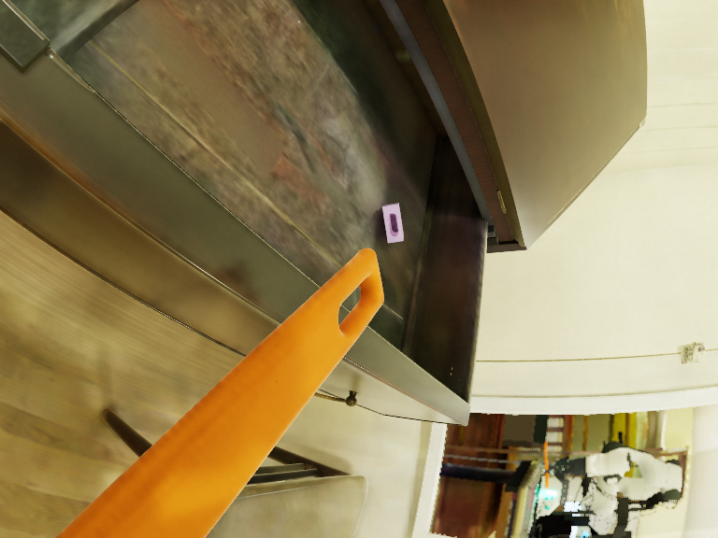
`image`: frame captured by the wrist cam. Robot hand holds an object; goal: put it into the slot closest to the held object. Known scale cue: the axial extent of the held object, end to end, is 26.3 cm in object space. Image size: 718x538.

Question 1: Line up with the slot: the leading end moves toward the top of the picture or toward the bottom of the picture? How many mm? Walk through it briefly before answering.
Leading end at (373, 275), slot at (393, 225)
Gap along the axis ≈ 221.2 mm
Pushed straight in, it lands at (394, 223)
Its miss has a component of 1.3 px toward the top of the picture
Scale that way ≈ 1.06 px/mm
Offset = 1.3 / 1.06 = 1.2 mm
Answer: 1.2 mm down
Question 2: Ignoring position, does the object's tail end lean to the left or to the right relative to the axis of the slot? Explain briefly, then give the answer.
Leading end at (373, 275)
50 mm back along its center line: (303, 358)
If it were straight, that would be at (353, 326)
The difference has a component of 53.3 px to the left
At about 4.41 px/mm, that's 53.3 / 4.41 = 12.1 mm
Its tail end leans asin(12.1 / 50) = 14° that way, so its leading end points to the right
Answer: left
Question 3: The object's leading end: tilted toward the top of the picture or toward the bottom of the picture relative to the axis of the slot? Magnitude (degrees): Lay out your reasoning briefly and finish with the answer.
Leading end at (373, 275)
50 mm back along its center line: (303, 358)
If it were straight, that would be at (353, 326)
The difference has a component of 39.7 px toward the bottom of the picture
At about 4.1 px/mm, that's 39.7 / 4.1 = 9.7 mm
Its tail end leans asin(9.7 / 50) = 11° that way, so its leading end points toward the top of the picture
Answer: 11° up
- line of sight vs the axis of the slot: 5°
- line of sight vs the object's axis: 31°
